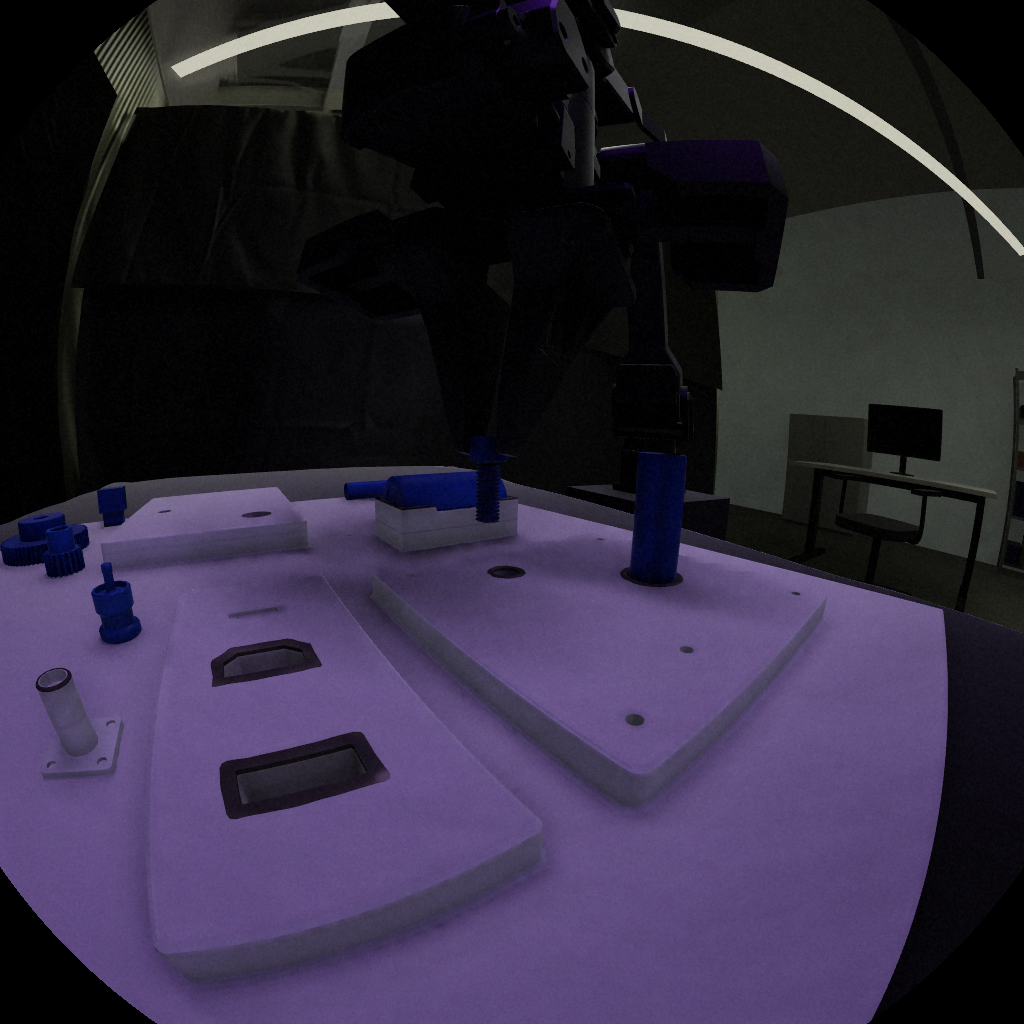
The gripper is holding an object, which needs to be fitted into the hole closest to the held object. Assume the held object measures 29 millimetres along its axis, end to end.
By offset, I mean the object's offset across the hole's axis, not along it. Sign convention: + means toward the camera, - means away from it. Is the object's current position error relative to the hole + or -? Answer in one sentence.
The error is -.

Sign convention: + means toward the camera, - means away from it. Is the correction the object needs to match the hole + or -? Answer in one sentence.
The correction is +.

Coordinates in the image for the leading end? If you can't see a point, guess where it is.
(487, 520)

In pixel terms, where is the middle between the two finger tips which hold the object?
(491, 455)

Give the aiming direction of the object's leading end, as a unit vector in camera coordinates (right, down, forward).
[-0.05, 0.98, 0.17]

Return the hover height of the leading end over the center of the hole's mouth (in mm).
15.8

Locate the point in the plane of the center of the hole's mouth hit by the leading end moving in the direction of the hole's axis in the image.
(487, 565)

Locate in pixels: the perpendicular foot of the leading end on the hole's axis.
(507, 525)

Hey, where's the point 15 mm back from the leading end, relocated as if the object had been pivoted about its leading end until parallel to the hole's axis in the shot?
(488, 476)
